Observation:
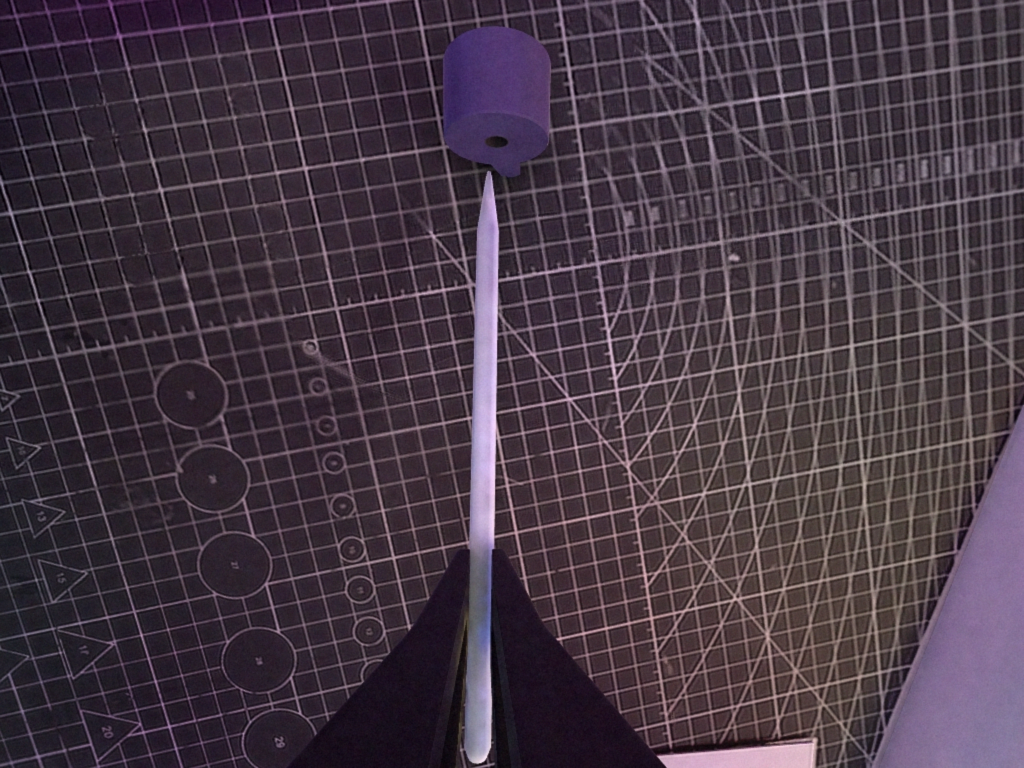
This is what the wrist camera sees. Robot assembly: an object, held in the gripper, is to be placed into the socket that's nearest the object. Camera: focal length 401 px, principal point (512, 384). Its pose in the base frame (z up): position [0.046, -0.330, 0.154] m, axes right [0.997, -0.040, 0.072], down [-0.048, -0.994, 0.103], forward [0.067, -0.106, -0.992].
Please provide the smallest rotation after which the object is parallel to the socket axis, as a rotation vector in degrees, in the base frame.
[14, -1, 1]

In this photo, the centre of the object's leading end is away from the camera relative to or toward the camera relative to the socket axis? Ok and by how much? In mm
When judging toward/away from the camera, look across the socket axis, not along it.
toward, 4.1 mm

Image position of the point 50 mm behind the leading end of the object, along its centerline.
(486, 336)

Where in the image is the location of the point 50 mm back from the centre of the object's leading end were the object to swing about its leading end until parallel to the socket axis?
(488, 341)

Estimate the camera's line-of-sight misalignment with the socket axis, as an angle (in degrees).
65 deg

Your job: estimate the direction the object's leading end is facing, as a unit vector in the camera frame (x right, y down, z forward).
[0.01, -0.99, 0.15]

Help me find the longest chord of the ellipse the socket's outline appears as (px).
22 px

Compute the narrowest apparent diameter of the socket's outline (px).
11 px

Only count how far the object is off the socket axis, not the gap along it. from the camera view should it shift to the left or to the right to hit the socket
to the right

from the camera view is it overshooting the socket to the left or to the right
to the left

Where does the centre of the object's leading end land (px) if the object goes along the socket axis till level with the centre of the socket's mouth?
(489, 134)

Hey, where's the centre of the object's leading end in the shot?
(489, 172)

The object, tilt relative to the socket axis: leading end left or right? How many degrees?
right, 1 deg

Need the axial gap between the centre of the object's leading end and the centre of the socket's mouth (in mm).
10.4 mm

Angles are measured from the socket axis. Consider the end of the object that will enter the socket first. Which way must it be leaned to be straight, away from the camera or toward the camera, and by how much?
Toward the camera, 14°

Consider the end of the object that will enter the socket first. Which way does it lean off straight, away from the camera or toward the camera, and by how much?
Away from the camera, 14°

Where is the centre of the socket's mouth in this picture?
(496, 142)

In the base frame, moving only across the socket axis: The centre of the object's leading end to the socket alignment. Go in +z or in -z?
-z
